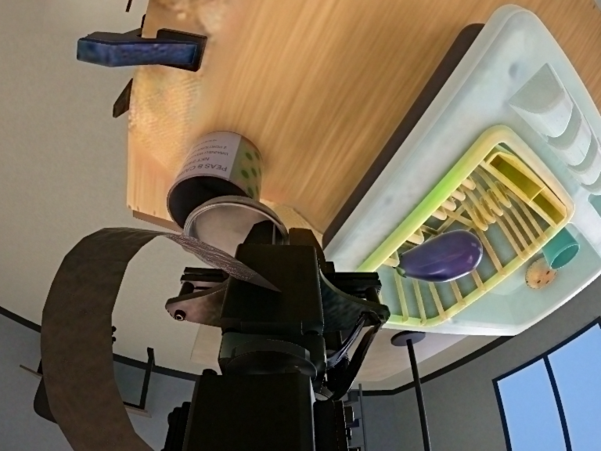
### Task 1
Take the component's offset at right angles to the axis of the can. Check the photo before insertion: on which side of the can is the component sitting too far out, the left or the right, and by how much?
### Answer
The right, 19.5 mm
